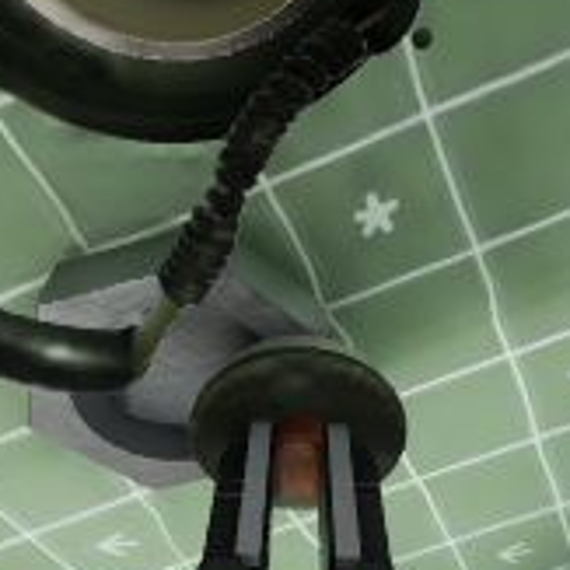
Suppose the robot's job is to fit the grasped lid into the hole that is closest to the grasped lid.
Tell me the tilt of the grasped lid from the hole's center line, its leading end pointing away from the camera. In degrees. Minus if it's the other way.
1
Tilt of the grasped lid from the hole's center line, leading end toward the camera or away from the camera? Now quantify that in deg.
Away, 1 deg
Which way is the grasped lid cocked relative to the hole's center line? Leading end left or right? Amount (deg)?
Right, 5 deg
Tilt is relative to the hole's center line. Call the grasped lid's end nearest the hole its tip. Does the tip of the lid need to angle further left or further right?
Further left
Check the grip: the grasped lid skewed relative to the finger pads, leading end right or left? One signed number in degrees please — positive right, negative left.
0
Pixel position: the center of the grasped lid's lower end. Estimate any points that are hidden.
(298, 400)
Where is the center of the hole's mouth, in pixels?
(178, 390)
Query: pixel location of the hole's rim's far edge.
(182, 460)
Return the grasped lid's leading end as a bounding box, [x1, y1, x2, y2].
[213, 334, 383, 458]
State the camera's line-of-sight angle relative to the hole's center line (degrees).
45 deg
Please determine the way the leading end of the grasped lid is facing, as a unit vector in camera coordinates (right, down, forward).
[-0.01, -0.48, 0.88]
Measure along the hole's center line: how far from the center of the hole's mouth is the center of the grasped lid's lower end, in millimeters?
4.0 mm
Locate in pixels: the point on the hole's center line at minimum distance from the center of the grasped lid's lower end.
(177, 400)
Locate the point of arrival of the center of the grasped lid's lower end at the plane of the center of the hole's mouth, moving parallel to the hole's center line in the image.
(297, 390)
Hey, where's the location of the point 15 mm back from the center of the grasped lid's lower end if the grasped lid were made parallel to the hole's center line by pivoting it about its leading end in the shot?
(302, 443)
